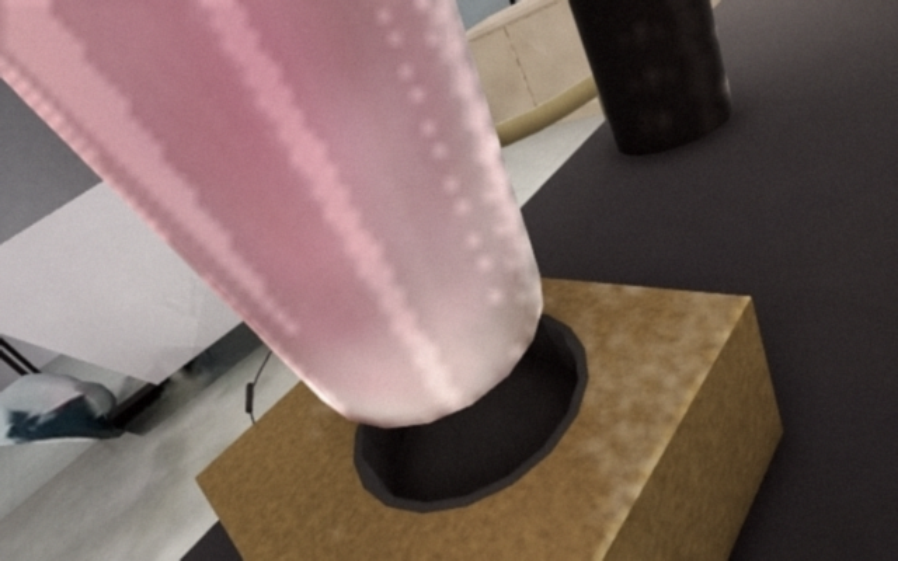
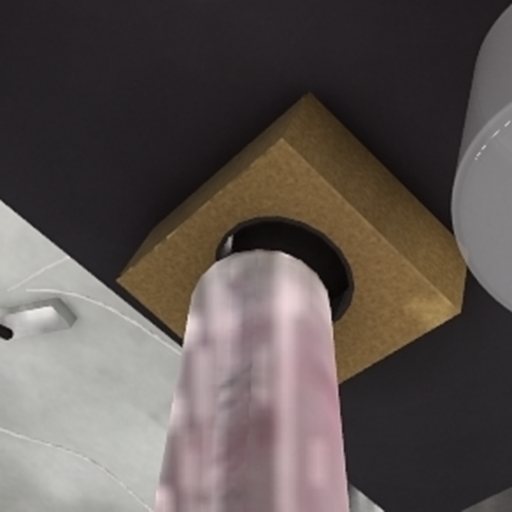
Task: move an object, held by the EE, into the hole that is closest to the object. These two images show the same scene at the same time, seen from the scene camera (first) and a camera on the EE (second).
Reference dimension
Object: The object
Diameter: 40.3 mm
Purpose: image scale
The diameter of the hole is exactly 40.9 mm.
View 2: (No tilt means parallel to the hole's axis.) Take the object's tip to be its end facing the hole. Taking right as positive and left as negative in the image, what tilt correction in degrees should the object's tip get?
12°

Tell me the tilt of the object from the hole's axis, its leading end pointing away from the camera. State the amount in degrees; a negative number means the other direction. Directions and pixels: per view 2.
+12

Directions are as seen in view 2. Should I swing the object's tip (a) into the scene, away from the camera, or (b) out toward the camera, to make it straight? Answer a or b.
b
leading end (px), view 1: [419, 312]
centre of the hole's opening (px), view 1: [463, 393]
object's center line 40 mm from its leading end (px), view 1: [286, 88]
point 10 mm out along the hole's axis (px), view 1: [437, 353]
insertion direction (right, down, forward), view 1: [0.45, 0.78, 0.44]
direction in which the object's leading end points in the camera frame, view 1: [0.32, 0.66, 0.68]
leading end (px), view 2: [260, 310]
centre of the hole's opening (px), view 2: [283, 277]
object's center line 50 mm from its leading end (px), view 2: [255, 428]
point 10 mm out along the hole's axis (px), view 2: [274, 297]
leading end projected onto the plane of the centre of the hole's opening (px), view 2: [276, 275]
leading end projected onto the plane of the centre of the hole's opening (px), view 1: [465, 385]

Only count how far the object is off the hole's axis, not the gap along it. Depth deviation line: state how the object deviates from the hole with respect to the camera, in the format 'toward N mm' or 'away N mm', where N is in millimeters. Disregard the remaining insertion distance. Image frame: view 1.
away 1.8 mm

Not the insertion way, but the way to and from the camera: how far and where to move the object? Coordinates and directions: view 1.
1.8 mm closer to the camera

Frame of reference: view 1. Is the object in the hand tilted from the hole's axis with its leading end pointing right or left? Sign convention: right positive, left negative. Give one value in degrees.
-1

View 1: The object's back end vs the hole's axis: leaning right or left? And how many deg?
right, 1 degree
